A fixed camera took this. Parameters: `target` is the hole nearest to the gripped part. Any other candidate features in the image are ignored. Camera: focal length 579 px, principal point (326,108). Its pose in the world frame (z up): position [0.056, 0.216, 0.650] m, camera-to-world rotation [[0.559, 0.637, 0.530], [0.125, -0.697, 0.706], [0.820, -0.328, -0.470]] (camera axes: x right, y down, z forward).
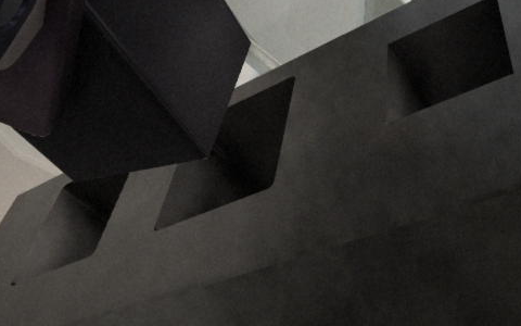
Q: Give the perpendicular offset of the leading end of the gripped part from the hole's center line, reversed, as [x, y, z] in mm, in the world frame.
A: [0.0, 9.8, -6.6]

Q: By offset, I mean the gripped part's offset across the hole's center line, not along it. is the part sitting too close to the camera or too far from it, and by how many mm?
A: too close to the camera, 11.6 mm

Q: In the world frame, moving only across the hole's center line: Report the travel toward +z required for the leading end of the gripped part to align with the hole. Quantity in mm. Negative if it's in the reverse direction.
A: -6.6

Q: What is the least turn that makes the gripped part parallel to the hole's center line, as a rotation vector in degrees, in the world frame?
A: [0, -11, -1]

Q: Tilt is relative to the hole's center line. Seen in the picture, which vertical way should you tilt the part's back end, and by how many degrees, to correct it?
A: Down, 6.9°

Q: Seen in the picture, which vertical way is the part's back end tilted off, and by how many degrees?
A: Up, 6.9°

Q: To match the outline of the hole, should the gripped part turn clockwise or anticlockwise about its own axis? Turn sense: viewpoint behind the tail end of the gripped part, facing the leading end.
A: anticlockwise

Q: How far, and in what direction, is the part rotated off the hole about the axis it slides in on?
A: 4.1 degrees clockwise

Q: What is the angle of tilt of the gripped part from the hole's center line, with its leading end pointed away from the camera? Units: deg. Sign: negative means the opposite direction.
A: 8.2

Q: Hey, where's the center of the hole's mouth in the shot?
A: (226,150)

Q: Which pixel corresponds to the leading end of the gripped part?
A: (167,111)

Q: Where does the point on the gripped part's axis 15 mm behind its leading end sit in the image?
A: (124,59)

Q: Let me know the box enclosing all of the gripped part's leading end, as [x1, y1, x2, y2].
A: [73, 43, 254, 185]

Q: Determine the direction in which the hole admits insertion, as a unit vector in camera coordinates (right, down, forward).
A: [0.56, 0.64, 0.53]

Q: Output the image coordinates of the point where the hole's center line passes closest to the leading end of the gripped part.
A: (161,90)

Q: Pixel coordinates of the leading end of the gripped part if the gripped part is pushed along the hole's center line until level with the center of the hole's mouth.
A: (237,173)
